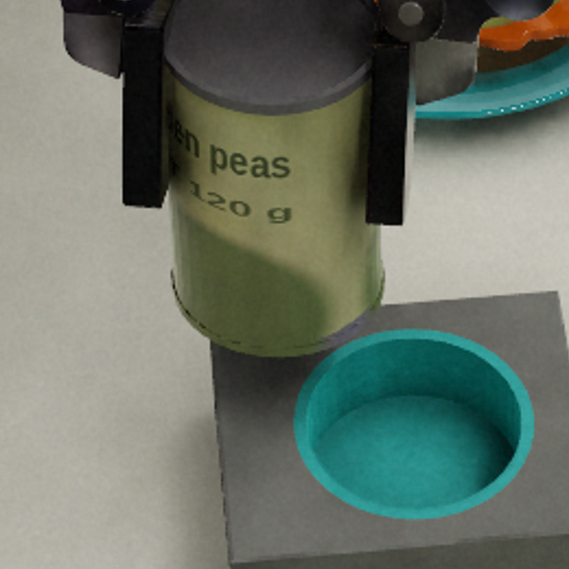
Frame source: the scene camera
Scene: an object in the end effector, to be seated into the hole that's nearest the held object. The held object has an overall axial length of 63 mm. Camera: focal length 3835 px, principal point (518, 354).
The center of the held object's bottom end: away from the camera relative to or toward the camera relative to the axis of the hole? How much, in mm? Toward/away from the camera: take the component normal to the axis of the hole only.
away, 20.5 mm
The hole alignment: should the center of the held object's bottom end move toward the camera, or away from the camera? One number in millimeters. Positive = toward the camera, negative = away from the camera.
20.5
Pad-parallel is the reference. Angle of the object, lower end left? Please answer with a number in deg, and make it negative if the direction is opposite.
0
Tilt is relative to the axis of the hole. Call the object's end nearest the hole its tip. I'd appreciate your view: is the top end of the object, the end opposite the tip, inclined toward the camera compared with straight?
No
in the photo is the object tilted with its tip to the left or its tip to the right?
left
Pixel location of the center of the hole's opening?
(412, 422)
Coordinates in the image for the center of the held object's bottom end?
(278, 281)
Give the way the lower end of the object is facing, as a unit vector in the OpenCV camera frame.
[-0.03, 0.73, 0.68]
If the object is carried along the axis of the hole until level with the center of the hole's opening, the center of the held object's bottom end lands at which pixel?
(282, 348)
